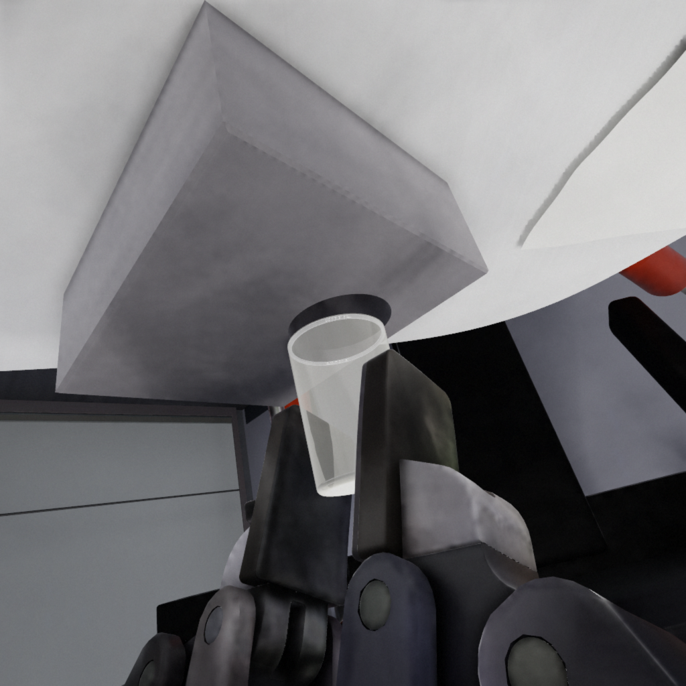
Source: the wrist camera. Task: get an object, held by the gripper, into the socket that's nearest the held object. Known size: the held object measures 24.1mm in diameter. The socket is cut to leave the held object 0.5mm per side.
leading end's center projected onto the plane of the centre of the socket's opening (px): (334, 332)
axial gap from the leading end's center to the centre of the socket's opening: 2.1 mm
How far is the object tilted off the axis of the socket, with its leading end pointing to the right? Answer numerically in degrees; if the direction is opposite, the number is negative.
1
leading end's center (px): (336, 340)
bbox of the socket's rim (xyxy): [288, 294, 391, 349]
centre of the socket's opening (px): (340, 324)
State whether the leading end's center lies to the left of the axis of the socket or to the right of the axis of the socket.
left
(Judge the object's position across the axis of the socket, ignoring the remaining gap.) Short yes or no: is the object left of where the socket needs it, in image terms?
Yes
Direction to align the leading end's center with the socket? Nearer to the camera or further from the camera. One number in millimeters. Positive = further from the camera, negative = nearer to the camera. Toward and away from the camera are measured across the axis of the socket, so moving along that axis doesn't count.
-3.4
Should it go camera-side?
Yes.
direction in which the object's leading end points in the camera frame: [-0.21, -0.87, 0.45]
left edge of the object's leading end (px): (288, 351)
